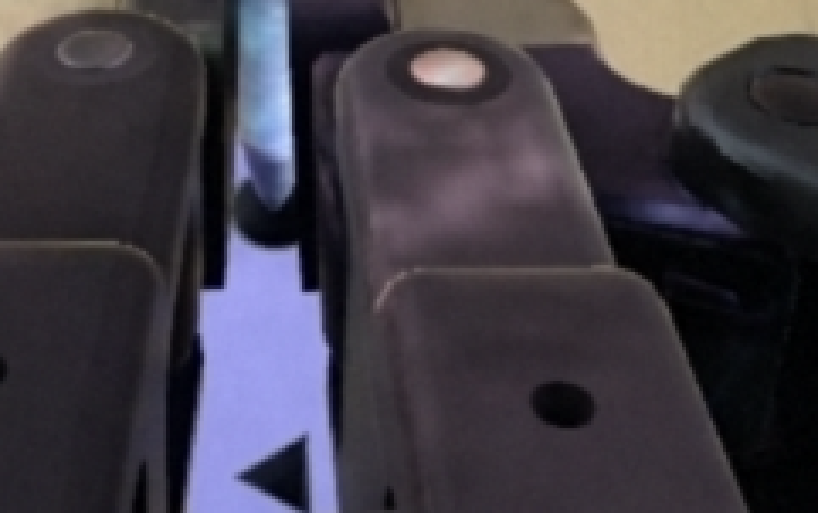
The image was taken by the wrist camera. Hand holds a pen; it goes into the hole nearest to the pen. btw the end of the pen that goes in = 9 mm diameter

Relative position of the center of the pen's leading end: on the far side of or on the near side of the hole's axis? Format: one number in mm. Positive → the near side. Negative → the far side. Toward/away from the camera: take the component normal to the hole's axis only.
0.5

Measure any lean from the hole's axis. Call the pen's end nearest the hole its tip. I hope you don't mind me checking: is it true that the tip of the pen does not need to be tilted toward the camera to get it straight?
No

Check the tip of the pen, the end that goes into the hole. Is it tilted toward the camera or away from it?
Away from it

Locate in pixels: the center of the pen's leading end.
(273, 208)

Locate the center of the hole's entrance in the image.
(275, 209)

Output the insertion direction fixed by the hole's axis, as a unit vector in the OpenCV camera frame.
[-0.03, 0.54, 0.84]

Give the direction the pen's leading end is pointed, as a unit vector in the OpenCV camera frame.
[-0.02, 0.42, 0.91]

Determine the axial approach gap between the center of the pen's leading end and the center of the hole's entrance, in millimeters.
1.1 mm

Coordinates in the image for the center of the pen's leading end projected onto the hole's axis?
(276, 205)

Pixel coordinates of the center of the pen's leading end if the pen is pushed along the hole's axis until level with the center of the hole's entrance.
(273, 212)
